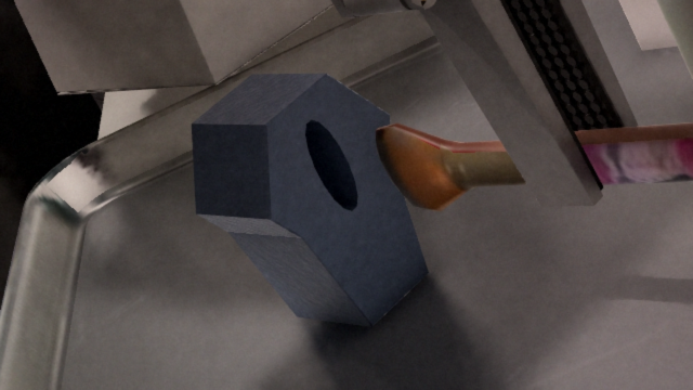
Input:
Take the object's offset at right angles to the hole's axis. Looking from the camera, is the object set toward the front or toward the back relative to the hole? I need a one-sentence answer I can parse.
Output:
It is set toward the front.
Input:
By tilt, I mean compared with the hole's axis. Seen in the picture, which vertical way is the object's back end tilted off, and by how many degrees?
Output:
Up, 3.5°
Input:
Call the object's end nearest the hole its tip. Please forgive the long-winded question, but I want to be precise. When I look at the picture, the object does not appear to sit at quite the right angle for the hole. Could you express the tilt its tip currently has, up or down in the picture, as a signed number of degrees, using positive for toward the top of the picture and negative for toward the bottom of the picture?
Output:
-3.5°
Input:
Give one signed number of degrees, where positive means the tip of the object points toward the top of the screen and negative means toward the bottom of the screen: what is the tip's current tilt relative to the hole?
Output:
-3.5
